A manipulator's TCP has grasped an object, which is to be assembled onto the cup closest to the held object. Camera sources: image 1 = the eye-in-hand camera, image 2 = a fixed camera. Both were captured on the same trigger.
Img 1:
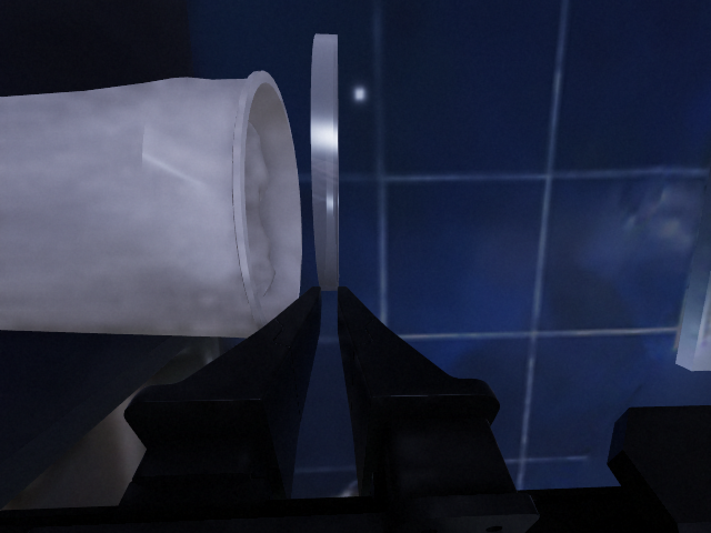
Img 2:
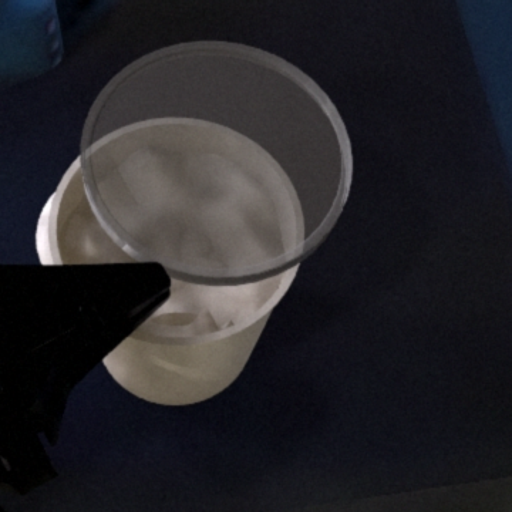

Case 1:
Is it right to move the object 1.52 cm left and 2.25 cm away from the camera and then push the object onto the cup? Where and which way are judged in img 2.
No. That move goes the wrong way. Shift the object 1.52 cm left and 2.25 cm towards the camera. Then slide it straight on.
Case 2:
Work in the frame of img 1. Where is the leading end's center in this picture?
(321, 177)
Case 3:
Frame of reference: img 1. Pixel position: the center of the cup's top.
(283, 217)
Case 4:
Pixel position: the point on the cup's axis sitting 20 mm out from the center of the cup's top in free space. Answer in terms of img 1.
(327, 216)
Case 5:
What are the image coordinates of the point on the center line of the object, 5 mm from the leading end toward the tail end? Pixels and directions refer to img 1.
(331, 177)
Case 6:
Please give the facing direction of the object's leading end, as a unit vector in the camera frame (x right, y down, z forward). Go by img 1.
[-1.00, 0.00, -0.05]
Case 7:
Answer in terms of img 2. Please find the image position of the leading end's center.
(216, 162)
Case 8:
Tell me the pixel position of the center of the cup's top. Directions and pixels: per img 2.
(177, 224)
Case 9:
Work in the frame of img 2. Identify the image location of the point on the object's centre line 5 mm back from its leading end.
(217, 156)
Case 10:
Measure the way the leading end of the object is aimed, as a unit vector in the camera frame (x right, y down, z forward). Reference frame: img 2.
[-0.09, 0.36, 0.93]
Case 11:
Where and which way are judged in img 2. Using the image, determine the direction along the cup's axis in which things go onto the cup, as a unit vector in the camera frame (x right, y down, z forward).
[-0.07, 0.37, 0.93]
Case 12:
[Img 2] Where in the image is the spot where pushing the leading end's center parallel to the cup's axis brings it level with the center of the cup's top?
(214, 182)
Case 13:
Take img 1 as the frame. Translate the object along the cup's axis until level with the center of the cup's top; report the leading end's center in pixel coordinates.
(288, 177)
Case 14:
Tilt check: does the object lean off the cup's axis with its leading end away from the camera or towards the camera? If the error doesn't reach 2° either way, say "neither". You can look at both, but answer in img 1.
neither
